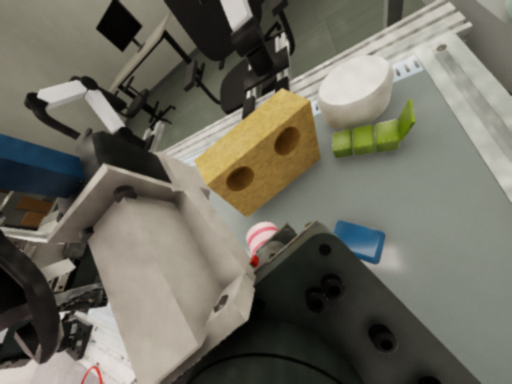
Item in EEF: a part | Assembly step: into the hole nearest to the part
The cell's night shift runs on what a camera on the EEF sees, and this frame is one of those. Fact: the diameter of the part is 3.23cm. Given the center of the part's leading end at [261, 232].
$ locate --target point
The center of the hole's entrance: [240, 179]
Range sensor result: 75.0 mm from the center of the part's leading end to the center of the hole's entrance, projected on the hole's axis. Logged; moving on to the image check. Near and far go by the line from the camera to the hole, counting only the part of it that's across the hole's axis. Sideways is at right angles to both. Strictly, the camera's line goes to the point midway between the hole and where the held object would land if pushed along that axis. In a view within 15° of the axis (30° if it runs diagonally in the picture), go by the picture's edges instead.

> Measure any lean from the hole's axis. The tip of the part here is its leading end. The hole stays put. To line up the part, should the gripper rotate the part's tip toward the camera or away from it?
Rotate the tip 14° toward the camera.
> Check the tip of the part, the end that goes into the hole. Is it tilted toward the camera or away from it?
Away from it
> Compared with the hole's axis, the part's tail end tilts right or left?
Left
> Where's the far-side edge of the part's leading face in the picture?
[266, 241]
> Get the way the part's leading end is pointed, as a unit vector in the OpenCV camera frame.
[-0.31, -0.52, 0.79]
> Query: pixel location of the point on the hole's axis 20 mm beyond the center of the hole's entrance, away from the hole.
[247, 189]
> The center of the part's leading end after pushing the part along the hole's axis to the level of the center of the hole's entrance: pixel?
[231, 187]
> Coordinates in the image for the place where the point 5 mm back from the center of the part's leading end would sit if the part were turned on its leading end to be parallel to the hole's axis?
[263, 236]
